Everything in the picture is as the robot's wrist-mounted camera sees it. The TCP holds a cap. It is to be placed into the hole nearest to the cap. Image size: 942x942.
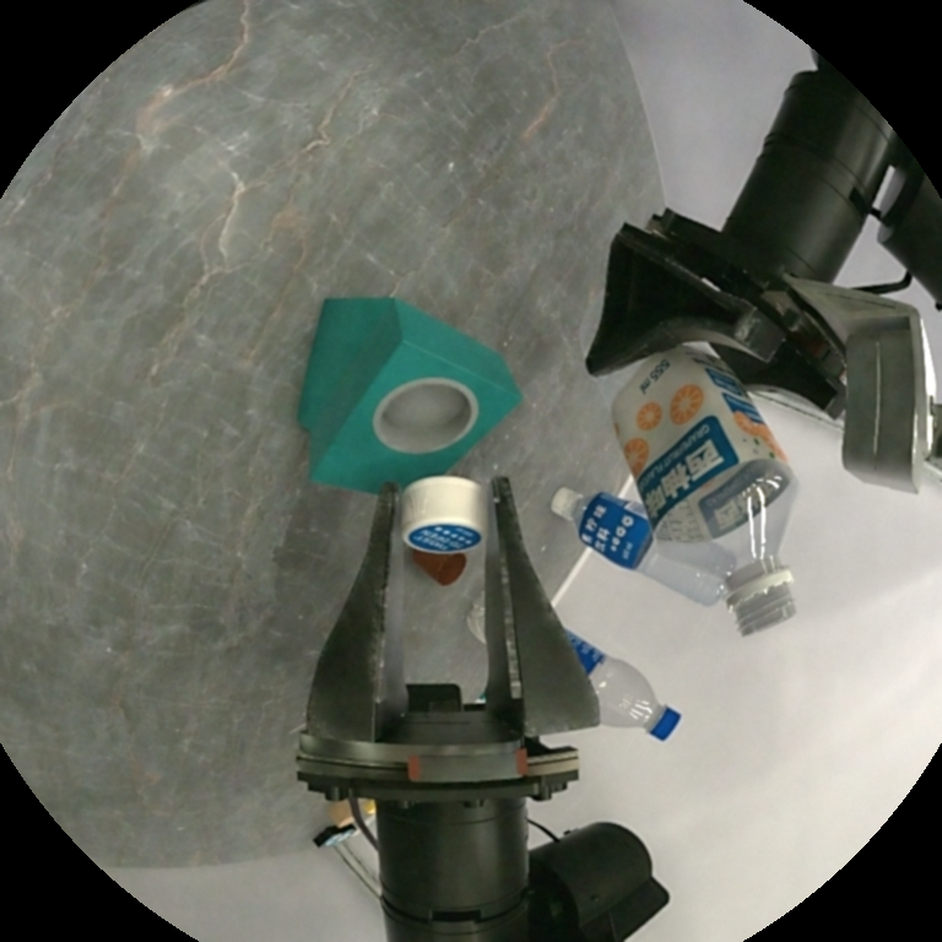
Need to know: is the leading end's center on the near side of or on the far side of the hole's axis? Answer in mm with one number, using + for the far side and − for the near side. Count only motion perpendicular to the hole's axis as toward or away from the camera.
+16.2
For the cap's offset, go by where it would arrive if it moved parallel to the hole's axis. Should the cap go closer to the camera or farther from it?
Closer
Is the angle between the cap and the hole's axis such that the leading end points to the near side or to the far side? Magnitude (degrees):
Near side, 2 degrees
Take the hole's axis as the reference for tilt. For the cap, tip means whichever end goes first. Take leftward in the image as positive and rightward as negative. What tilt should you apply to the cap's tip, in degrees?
13°
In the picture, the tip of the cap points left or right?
right
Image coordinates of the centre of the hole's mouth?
[426, 419]
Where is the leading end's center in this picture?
[444, 498]
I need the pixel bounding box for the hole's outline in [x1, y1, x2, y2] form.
[380, 383, 471, 449]
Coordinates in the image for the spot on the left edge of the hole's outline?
[381, 430]
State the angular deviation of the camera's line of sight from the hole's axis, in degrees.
47 degrees
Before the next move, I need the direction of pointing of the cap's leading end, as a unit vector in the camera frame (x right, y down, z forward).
[-0.03, -0.84, 0.54]
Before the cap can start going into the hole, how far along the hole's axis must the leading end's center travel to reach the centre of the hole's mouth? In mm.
24.6 mm
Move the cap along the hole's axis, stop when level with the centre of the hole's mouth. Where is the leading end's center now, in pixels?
[431, 446]
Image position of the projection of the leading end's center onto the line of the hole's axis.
[439, 473]
